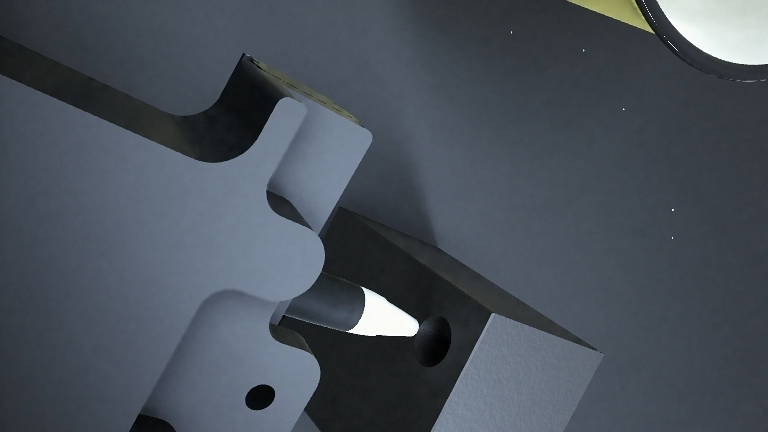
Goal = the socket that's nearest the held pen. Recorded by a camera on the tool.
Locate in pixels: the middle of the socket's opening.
(432, 340)
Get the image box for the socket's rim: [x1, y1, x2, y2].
[414, 315, 451, 367]
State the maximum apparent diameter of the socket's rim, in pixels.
53
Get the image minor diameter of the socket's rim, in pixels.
35
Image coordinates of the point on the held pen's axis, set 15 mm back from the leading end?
(362, 311)
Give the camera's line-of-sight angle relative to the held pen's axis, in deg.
51
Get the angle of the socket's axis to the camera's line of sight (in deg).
48
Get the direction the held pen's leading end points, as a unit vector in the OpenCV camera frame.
[0.77, 0.32, 0.56]
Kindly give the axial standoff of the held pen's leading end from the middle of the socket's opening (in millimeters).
2.9
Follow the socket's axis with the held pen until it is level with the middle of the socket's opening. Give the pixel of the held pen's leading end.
(422, 330)
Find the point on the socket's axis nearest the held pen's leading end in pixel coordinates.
(423, 338)
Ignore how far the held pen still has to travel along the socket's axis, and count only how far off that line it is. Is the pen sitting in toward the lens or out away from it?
out
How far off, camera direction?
4.1 mm too far from the camera.
